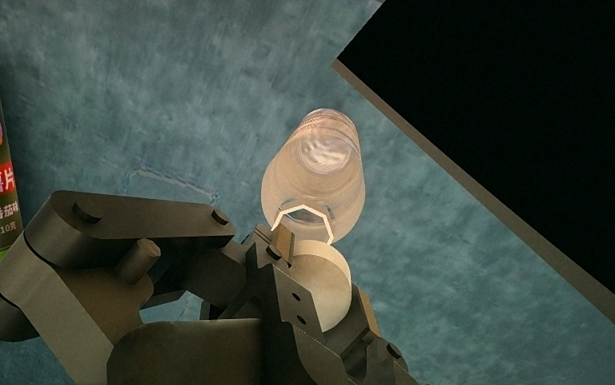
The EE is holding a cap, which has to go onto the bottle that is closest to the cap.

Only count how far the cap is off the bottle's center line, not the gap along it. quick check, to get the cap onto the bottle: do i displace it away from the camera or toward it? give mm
toward the camera, 10.5 mm

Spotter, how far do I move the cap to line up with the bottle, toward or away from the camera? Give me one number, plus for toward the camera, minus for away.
+10.5 mm

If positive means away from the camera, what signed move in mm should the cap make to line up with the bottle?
-10.5 mm

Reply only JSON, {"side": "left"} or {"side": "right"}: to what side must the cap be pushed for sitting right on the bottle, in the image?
{"side": "left"}
